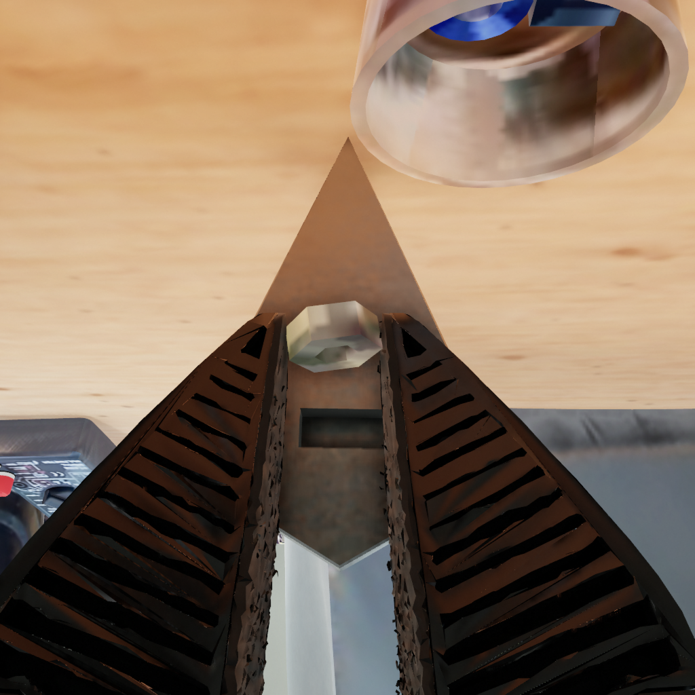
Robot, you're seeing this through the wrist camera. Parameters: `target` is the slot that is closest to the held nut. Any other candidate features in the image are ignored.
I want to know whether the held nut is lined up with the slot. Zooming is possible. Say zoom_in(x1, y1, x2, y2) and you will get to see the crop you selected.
zoom_in(230, 240, 450, 460)
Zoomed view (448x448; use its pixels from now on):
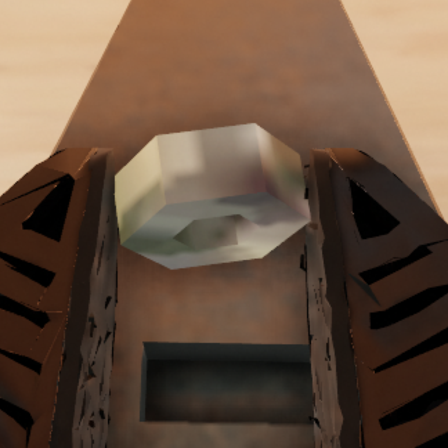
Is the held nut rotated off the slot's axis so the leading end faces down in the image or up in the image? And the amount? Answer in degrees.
Down, 6°
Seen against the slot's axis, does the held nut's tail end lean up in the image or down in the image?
Up
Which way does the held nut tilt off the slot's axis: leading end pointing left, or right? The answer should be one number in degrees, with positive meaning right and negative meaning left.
-1
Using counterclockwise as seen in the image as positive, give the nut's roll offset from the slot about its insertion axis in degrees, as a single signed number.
9
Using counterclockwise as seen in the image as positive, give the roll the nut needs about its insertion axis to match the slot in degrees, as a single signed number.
-9
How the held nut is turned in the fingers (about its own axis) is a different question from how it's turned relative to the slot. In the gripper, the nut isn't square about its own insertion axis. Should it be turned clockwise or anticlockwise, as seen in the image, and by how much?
clockwise, 8°
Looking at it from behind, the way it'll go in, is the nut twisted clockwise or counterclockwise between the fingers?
counterclockwise
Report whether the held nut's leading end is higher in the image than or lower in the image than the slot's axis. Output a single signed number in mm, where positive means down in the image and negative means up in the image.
-6.0
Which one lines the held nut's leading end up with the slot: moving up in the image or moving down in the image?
Down
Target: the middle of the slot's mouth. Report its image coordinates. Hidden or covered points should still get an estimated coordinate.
(228, 382)
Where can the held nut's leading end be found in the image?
(211, 231)
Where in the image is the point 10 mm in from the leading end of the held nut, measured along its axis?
(211, 171)
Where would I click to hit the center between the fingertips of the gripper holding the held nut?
(211, 173)
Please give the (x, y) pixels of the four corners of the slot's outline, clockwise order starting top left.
(142, 341), (316, 344), (316, 424), (139, 421)
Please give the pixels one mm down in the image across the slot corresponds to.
11.6
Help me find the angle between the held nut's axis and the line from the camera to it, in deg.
23°
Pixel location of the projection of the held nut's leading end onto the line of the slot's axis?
(225, 313)
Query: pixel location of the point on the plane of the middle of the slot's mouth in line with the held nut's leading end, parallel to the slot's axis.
(217, 313)
